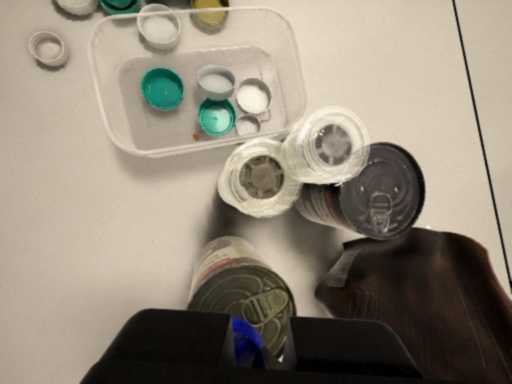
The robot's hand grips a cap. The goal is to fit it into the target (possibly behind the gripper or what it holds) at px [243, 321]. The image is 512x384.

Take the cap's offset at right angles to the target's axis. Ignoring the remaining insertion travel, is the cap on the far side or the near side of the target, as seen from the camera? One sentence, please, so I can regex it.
It is on the far side.

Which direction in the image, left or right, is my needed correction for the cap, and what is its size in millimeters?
Right, 11 mm

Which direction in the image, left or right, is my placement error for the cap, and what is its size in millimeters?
Left, 11 mm

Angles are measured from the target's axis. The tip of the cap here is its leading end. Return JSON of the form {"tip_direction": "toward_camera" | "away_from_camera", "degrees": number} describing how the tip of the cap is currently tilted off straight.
{"tip_direction": "toward_camera", "degrees": 8.7}

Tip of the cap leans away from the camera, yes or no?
No

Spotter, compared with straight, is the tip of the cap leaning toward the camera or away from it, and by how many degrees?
Toward the camera, 8.7°

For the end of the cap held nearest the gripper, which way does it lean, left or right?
left
